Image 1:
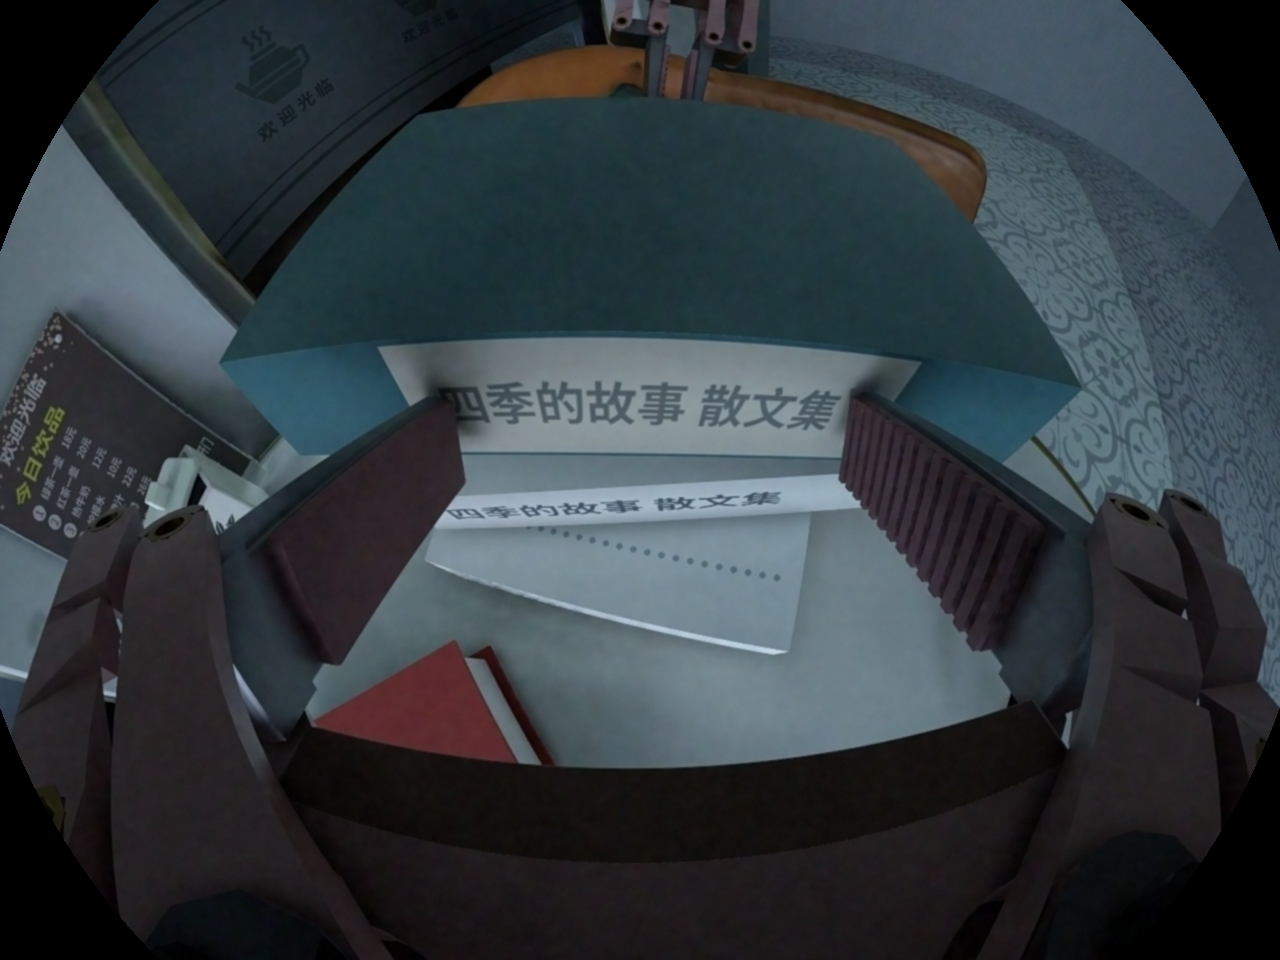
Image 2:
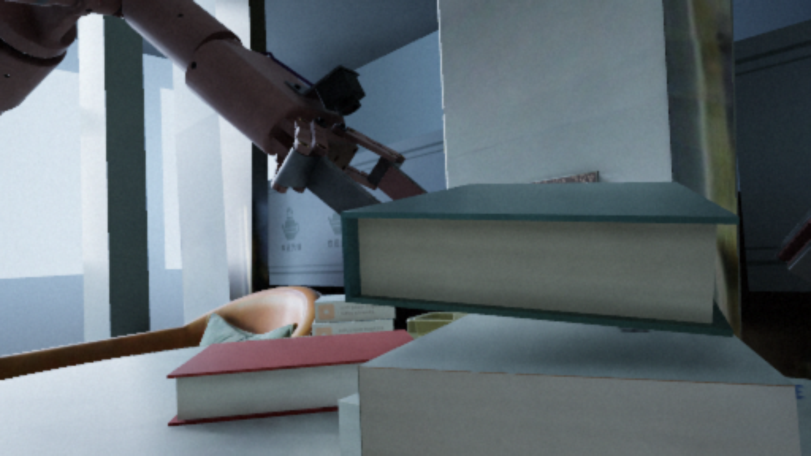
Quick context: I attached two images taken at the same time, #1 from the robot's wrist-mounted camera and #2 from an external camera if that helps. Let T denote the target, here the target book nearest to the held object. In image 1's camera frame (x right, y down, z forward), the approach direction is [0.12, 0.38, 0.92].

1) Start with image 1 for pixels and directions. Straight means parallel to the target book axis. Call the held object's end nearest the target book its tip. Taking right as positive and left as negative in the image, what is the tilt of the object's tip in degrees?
-10°
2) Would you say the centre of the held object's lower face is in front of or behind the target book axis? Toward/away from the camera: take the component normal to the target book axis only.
in front
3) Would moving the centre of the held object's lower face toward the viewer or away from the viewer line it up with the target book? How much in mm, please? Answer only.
11.6 mm away
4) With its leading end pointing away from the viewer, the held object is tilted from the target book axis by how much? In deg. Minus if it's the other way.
-5
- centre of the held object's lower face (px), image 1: (662, 269)
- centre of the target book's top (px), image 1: (672, 314)
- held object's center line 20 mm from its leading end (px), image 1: (667, 221)
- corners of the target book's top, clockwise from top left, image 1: (459, 246), (873, 212), (980, 465), (390, 500)
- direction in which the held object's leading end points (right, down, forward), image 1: [-0.04, 0.47, 0.88]
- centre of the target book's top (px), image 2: (571, 326)
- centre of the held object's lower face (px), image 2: (546, 263)
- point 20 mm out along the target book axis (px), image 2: (568, 291)
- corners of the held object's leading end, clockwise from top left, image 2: (345, 302), (470, 233), (674, 239), (732, 337)
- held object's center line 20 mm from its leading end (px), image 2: (546, 230)
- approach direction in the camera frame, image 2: [0.05, 1.00, -0.05]
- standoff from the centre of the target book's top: 36.7 mm
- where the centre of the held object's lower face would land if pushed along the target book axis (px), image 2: (550, 325)
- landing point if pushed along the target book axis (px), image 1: (670, 335)
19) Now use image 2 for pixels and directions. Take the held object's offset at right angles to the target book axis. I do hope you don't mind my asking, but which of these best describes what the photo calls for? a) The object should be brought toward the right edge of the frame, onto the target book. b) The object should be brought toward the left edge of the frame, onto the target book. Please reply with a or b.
a
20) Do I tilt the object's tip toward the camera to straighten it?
Yes.
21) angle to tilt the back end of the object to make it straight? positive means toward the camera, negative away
-10°
